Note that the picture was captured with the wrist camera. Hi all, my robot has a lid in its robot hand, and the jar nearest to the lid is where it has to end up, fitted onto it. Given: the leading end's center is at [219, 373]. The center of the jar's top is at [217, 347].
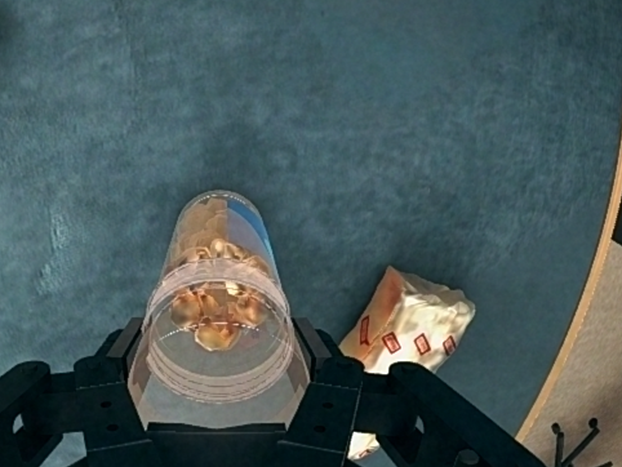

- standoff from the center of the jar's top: 0.013 m
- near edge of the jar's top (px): [218, 277]
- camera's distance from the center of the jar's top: 14.5 cm

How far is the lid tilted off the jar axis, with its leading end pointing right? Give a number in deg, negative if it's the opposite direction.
-1

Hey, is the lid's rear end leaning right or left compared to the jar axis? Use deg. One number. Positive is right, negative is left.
1

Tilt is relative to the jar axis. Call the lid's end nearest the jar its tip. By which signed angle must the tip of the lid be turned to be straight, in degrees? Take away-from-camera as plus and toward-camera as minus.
-5°

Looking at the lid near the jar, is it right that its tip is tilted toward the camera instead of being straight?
No
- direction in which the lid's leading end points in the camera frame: [0.01, -0.34, 0.94]
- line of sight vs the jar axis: 37°
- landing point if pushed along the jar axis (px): [219, 348]
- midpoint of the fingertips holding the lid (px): [219, 344]
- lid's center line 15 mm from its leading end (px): [219, 401]
